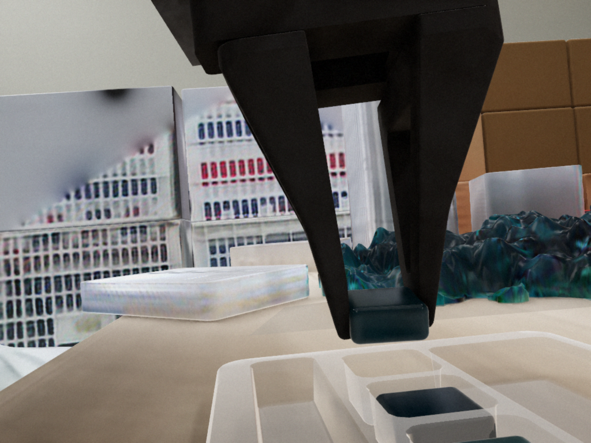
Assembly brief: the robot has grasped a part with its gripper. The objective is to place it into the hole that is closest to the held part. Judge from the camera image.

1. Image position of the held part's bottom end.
(383, 331)
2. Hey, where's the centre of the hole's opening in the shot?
(389, 362)
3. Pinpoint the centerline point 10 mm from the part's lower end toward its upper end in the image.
(382, 296)
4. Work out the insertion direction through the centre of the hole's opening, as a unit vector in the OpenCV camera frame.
[0.07, 1.00, -0.02]
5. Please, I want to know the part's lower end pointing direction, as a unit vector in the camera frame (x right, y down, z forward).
[0.06, 0.99, 0.13]
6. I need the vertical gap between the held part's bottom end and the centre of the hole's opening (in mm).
7.9
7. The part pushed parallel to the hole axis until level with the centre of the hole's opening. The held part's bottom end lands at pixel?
(386, 360)
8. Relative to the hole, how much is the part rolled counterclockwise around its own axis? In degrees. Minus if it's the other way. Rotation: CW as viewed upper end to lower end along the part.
-6
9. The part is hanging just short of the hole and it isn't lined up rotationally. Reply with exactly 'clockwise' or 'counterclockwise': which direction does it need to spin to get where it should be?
counterclockwise
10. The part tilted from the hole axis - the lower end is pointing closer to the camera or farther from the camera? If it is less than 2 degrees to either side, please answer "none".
farther
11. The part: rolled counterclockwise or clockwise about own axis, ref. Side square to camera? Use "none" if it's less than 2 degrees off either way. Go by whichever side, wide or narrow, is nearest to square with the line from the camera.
counterclockwise
